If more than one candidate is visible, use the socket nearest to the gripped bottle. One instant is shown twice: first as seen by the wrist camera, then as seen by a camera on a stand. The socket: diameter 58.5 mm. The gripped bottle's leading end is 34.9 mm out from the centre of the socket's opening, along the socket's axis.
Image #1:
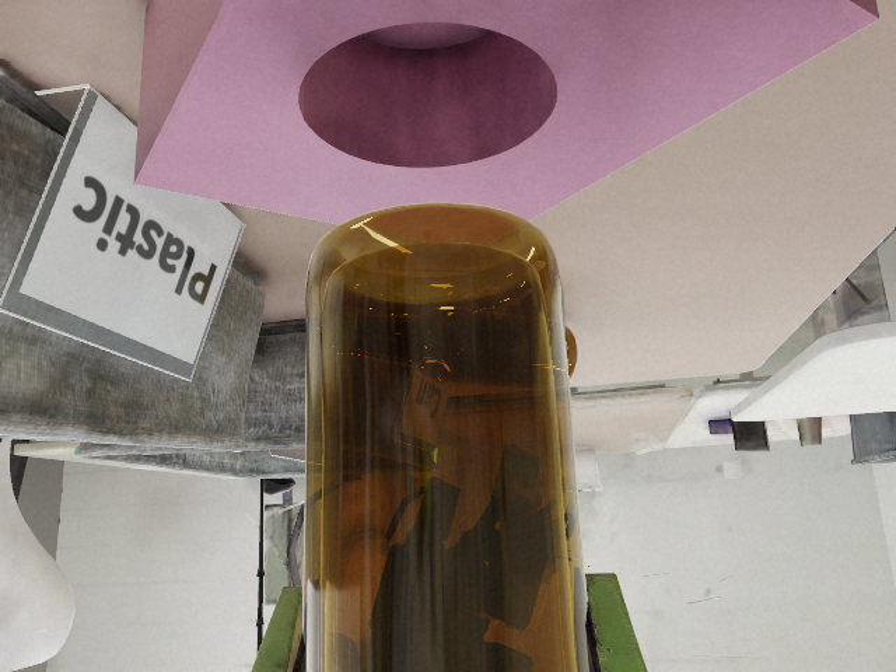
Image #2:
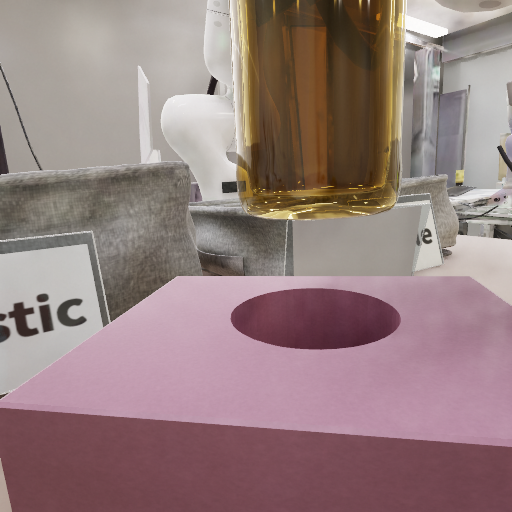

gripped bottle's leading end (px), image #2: (316, 213)
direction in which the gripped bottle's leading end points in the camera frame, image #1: [-0.04, -0.96, 0.26]
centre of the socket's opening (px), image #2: (312, 312)
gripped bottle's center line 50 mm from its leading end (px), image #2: (315, 53)
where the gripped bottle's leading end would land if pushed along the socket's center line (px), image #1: (426, 101)
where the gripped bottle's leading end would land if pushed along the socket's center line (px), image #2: (318, 310)
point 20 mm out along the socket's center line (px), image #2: (311, 257)
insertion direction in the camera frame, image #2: [0.05, 0.98, 0.21]
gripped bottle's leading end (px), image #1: (432, 246)

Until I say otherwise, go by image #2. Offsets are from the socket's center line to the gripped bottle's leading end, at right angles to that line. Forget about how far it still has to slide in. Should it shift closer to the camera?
Yes

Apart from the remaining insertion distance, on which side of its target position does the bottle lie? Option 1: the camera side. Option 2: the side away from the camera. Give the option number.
2

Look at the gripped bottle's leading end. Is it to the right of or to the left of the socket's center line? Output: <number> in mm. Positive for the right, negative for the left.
1.9

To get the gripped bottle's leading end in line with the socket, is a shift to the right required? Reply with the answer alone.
no
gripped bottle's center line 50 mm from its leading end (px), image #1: (441, 484)
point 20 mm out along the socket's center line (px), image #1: (432, 187)
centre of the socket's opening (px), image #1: (428, 107)
